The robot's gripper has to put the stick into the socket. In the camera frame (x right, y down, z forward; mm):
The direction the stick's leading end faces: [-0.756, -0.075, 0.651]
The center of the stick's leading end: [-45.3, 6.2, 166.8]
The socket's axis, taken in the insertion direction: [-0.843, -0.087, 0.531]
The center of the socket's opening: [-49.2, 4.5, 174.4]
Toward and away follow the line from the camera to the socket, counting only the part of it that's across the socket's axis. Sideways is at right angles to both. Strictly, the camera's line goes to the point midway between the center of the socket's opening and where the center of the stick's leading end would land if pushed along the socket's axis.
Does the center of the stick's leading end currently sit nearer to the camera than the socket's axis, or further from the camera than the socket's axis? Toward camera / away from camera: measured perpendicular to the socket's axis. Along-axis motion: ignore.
Nearer
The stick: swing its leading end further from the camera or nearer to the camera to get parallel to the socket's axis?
Nearer
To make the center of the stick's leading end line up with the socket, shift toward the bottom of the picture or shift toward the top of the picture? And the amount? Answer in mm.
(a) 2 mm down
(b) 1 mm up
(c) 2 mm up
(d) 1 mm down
c
